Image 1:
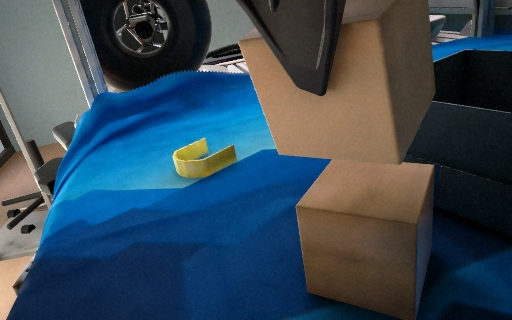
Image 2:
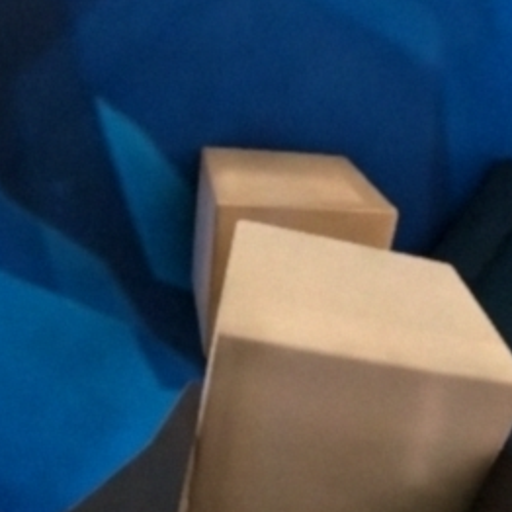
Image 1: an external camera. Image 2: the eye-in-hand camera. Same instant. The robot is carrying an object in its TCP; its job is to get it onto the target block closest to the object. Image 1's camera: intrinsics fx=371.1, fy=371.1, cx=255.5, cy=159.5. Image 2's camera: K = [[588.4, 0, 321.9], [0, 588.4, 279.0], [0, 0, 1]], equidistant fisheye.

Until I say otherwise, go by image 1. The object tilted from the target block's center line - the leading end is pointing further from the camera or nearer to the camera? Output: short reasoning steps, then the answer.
If it were straight, the object would be seen about 69° from end-on
It's seen about 60° from end-on
Its tail end leans 69 - 60 = 9° nearer to the camera, so its leading end points further from the camera
Answer: further
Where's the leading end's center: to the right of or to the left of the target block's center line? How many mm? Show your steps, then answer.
Leading end at (356, 124), target block at (367, 184)
Gap along the axis ≈ 35.0 mm
Pushed straight on, it lands at (360, 185)
Its miss has a component of 7.5 px to the left
Scale that way ≈ 1.94 px/mm
Offset = 7.5 / 1.94 = 3.9 mm
Answer: 3.9 mm left
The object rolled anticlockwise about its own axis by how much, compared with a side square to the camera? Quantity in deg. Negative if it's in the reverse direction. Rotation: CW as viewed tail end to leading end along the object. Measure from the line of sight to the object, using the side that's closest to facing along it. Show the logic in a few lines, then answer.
Across its leading end, its midline runs from (304, 123) to (420, 125)
Square to the camera, that would run from (298, 137) to (421, 109)
So it's rolled about 27° clockwise
Answer: -27
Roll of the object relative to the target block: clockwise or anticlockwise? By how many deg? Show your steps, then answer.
Across its leading end, its midline runs from (304, 123) to (420, 125)
Matched to the target block, that would run from (302, 126) to (422, 122)
So it's rolled about 6° clockwise
Answer: 6 degrees clockwise
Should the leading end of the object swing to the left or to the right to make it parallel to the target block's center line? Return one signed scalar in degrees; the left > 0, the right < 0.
8
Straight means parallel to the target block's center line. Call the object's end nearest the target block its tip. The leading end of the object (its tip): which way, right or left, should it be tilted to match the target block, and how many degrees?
Left, 8°
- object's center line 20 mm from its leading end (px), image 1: (349, 88)
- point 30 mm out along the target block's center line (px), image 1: (365, 132)
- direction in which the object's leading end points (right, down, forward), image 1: [0.32, 0.79, 0.51]
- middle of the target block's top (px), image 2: (298, 287)
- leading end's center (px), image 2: (320, 339)
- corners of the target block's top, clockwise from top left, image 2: (216, 201), (399, 211), (365, 356), (204, 360)
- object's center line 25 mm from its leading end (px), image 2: (328, 389)
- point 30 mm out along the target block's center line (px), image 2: (322, 338)
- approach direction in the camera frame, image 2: [-0.26, -0.49, 0.83]
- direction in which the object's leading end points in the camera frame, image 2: [-0.08, -0.40, 0.91]
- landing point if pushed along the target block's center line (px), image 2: (293, 279)
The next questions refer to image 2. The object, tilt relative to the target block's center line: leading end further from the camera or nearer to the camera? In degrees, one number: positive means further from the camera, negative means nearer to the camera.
10
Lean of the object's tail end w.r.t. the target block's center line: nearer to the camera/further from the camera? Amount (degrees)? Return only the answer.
10 degrees nearer
